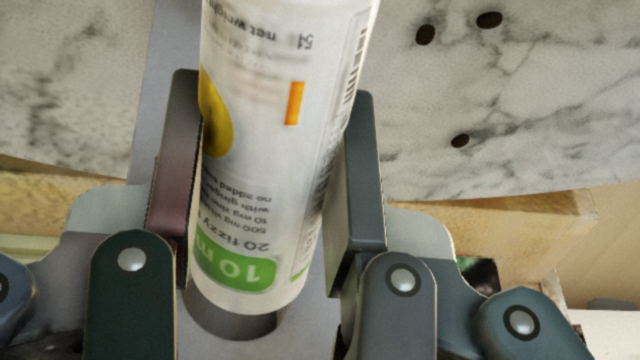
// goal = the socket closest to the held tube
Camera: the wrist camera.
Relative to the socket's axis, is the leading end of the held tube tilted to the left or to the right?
right
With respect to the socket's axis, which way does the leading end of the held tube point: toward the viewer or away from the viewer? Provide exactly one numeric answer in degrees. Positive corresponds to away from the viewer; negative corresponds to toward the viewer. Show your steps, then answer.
If it were straight, the held tube would be seen about 31° from end-on
It's seen about 36° from end-on
Its tail end leans 36 - 31 = 5° away from the viewer, so its leading end points toward the viewer
Answer: -5
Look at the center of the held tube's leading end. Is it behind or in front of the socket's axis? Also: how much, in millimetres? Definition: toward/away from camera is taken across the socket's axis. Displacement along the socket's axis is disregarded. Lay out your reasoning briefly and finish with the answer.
Leading end at (249,264), socket at (237,287)
Gap along the axis ≈ 14.2 mm
Pushed straight in, it lands at (238,290)
Its miss has a component of 2.0 px toward the viewer
Scale that way ≈ 3.41 px/mm
Offset = 2.0 / 3.41 = 0.6 mm
Answer: in front, 0.6 mm
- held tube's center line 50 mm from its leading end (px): (273,110)
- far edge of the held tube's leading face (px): (268,222)
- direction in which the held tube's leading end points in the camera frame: [-0.17, 0.68, 0.71]
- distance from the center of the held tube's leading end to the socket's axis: 0.8 mm
